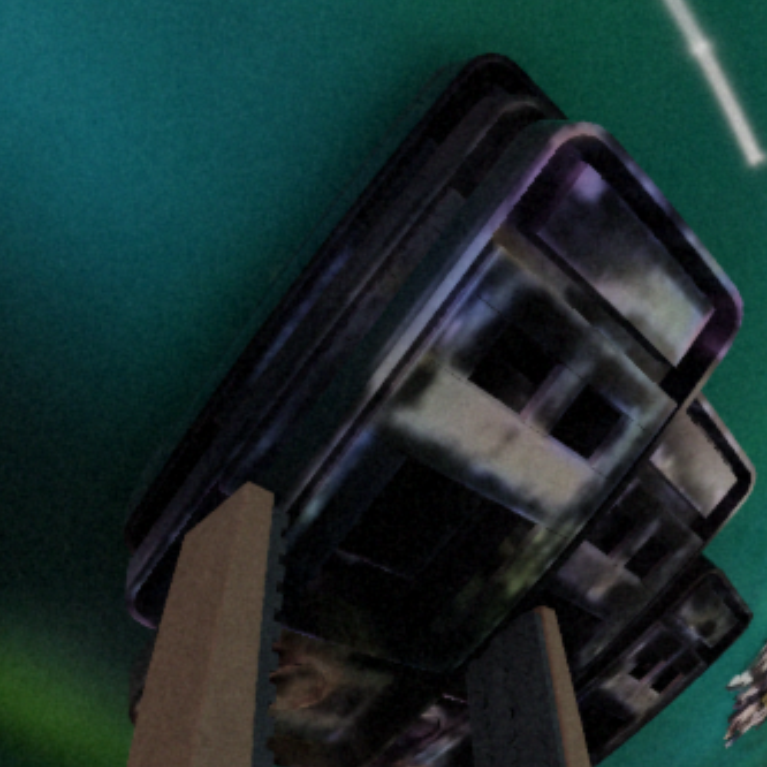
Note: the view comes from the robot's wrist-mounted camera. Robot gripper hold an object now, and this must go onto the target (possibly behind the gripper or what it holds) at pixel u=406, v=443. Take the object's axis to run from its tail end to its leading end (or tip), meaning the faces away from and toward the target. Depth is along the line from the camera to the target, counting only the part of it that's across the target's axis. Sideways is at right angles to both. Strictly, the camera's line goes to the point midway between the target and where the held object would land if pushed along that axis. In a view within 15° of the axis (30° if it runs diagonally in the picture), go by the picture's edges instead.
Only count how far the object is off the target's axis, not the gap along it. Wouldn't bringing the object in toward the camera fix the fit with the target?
Yes
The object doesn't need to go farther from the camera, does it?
No, it doesn't.
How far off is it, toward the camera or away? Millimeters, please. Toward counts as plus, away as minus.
-3 mm
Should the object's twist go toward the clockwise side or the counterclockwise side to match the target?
clockwise
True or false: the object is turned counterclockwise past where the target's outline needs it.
True
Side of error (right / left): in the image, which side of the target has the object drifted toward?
Left
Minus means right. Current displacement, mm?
4 mm
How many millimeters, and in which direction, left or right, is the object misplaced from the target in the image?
4 mm, left
